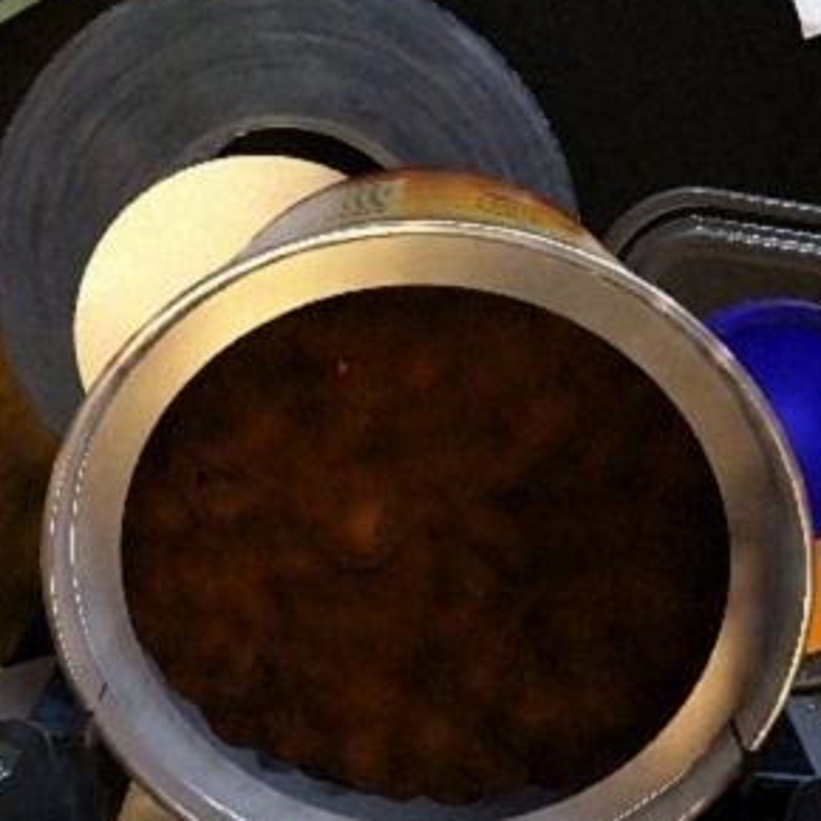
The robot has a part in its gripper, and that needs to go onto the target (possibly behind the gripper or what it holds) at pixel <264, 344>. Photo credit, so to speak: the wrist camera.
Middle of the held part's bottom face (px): [422, 396]
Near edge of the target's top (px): [276, 154]
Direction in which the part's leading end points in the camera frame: [0.05, -0.23, 0.97]
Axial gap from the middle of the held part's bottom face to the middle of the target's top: 7.1 mm
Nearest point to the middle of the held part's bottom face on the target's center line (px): [260, 356]
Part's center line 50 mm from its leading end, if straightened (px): [450, 540]
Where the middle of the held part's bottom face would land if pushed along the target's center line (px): [419, 382]
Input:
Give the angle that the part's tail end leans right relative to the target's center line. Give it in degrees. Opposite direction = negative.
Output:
-4
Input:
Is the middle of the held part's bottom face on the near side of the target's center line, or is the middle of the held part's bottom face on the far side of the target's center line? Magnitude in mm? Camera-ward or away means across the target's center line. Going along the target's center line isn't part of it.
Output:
Far side, 5.3 mm
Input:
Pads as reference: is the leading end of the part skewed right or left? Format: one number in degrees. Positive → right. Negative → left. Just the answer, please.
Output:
-1
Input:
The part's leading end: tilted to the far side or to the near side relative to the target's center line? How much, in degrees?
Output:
Near side, 1°
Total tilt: 4°
